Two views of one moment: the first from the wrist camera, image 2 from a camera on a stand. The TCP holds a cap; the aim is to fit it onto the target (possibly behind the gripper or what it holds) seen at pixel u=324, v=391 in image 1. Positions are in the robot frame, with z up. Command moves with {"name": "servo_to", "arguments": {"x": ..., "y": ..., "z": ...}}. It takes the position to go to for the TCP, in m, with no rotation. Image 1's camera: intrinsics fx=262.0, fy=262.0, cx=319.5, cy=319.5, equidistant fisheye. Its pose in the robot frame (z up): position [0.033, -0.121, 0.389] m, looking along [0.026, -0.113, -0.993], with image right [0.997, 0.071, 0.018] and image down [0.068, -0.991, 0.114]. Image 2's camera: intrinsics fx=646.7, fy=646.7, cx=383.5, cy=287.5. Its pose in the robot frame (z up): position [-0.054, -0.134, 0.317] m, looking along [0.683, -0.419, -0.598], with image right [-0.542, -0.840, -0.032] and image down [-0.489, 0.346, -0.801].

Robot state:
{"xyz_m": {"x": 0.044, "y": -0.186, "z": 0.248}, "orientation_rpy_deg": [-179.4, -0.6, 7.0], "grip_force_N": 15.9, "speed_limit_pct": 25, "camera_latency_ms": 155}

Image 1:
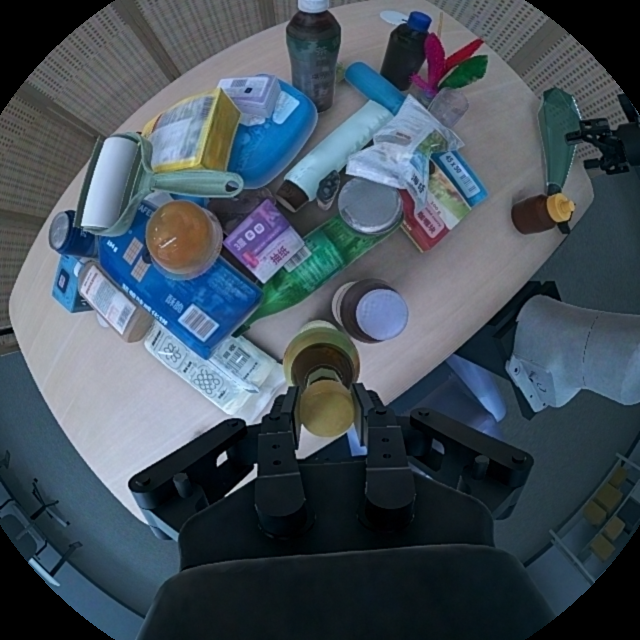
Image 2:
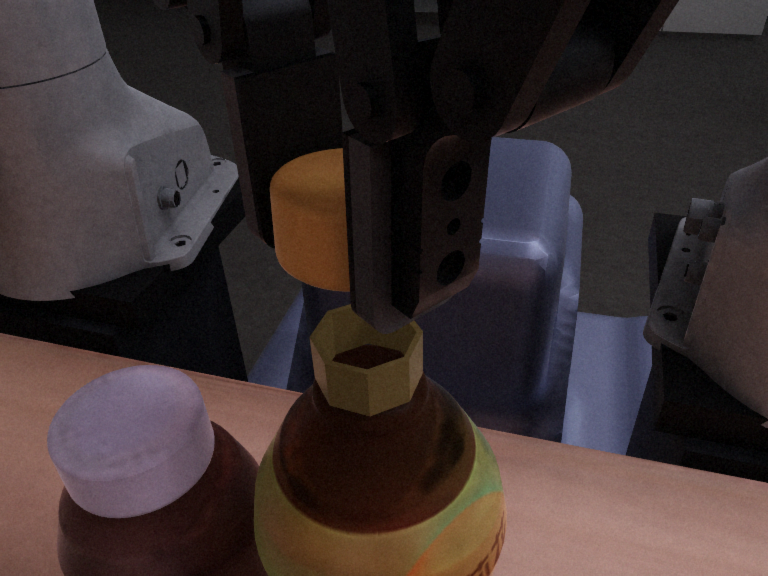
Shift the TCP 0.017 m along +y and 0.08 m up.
{"name": "servo_to", "arguments": {"x": 0.044, "y": -0.169, "z": 0.328}}
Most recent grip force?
15.9 N
